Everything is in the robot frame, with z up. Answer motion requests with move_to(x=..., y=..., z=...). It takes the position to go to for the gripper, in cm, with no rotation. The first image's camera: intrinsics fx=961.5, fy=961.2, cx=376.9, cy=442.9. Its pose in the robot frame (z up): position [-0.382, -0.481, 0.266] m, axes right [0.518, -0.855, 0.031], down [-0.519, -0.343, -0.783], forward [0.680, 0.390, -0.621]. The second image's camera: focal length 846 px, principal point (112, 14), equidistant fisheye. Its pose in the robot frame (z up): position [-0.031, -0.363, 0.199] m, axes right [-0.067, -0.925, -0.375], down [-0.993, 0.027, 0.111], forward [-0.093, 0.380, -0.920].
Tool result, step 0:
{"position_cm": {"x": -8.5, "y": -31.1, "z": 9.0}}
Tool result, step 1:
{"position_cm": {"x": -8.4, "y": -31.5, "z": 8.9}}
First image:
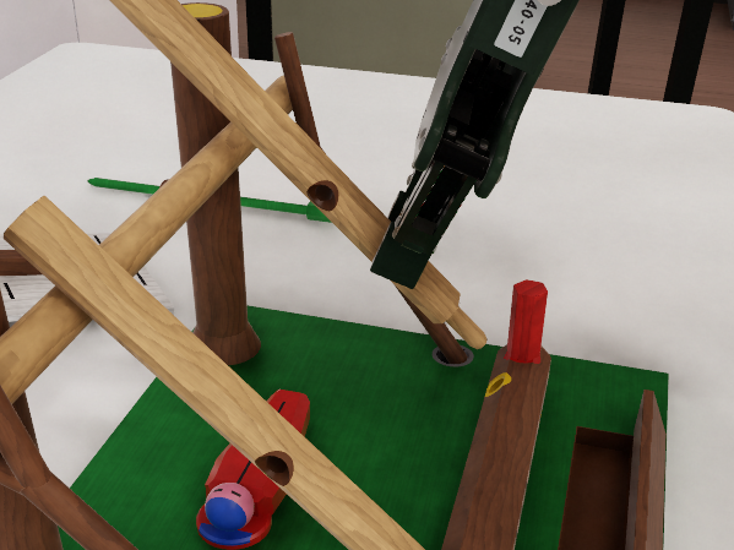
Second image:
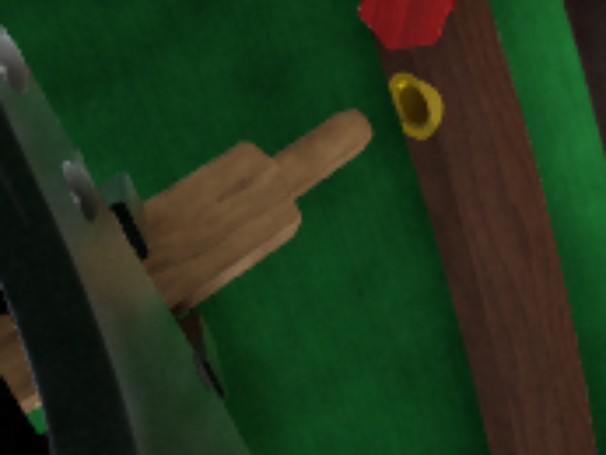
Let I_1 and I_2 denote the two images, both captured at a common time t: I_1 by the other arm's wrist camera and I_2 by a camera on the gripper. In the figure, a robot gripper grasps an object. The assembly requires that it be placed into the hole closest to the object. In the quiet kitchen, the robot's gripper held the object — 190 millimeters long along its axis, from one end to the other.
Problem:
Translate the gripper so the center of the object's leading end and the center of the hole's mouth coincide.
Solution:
move_to(x=-8.5, y=-32.4, z=7.2)
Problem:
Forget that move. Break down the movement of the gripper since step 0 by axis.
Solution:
{"x": 0.1, "y": -0.4, "z": -0.1}
